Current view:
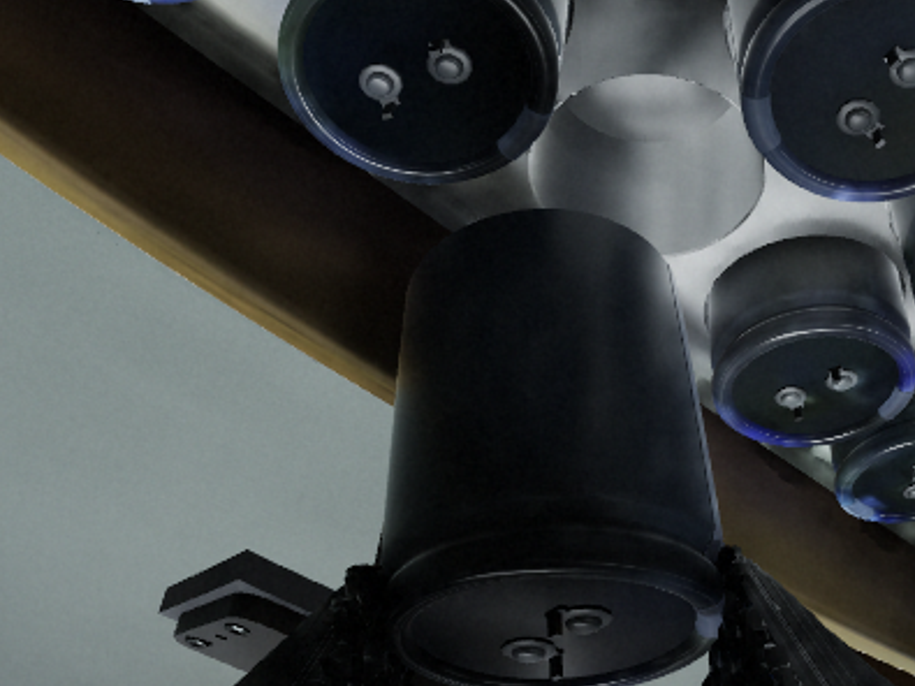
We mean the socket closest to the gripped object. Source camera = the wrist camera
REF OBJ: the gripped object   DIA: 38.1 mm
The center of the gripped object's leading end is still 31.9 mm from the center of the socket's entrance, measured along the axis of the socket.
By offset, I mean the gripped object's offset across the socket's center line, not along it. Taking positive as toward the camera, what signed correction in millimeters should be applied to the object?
-1.3 mm
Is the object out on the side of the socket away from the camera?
No
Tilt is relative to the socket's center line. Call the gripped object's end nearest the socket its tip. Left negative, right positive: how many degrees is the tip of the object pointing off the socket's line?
-7°
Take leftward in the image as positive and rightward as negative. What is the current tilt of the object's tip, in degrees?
7°
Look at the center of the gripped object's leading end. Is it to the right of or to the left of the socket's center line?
Left
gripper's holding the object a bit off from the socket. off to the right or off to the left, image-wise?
to the left
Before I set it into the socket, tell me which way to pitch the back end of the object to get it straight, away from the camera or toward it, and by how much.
Away from the camera by 2°
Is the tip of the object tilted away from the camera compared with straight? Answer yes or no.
yes
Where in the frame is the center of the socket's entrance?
(647, 174)
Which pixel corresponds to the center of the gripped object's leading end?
(542, 306)
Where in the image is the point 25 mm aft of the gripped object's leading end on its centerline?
(548, 454)
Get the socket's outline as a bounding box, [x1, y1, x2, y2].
[530, 77, 763, 257]
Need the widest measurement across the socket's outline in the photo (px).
233 px
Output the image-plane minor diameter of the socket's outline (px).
180 px
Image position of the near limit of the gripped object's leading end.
(543, 201)
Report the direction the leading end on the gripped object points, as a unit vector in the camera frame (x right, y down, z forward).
[-0.02, -0.66, 0.75]
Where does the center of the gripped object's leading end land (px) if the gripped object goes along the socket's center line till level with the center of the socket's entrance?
(560, 162)
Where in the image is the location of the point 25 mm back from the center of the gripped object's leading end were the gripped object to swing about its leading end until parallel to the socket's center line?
(522, 458)
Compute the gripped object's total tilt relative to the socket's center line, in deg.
8°
